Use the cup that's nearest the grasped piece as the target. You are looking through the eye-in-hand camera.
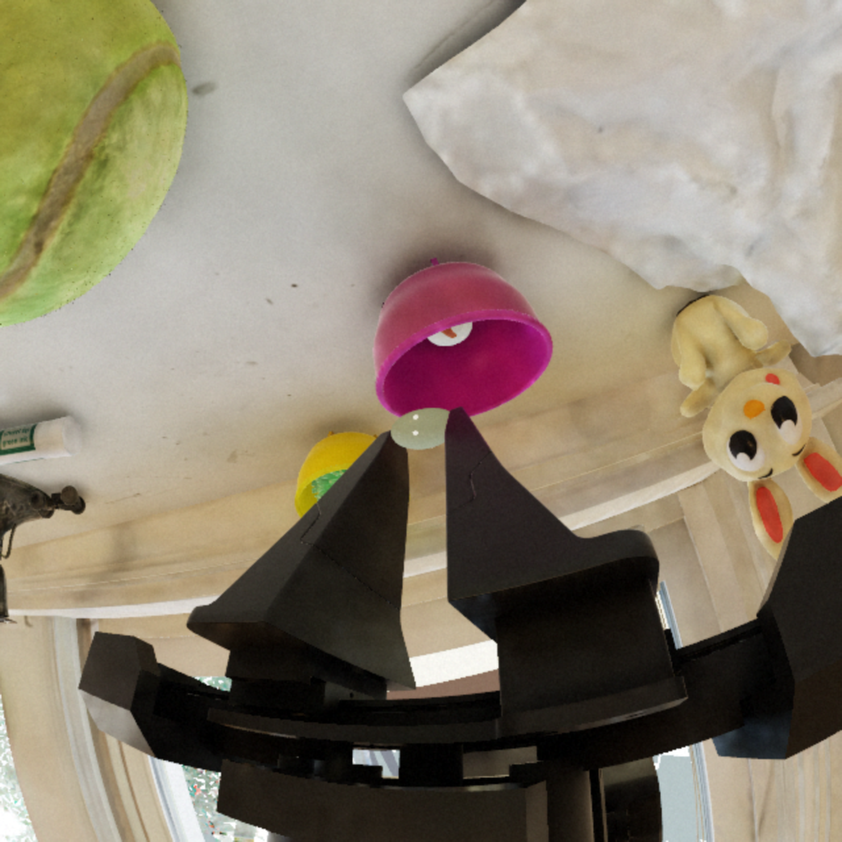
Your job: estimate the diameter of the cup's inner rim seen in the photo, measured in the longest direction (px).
170 px

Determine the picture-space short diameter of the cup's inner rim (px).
88 px

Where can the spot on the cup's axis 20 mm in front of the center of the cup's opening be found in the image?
(486,433)

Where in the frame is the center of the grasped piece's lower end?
(422,419)

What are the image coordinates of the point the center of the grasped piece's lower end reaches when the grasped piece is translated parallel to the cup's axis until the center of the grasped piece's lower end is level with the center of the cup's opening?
(414,389)

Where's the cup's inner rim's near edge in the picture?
(458,326)

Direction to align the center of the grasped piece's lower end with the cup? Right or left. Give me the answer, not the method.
Right

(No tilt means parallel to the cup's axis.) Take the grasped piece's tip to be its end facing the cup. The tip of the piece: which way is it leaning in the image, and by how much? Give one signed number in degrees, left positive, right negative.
-3.2°

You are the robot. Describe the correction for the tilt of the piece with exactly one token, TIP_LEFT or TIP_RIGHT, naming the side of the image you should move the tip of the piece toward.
TIP_LEFT

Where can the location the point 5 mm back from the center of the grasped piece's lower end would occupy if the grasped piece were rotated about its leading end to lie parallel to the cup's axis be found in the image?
(426,434)

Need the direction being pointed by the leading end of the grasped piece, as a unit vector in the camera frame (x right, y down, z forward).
[-0.17, -0.89, 0.41]

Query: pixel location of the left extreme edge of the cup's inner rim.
(386,402)

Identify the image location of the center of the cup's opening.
(468,377)

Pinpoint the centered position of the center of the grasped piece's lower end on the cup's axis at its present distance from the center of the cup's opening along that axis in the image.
(478,407)

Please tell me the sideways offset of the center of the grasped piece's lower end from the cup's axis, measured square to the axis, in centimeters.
1.7 cm
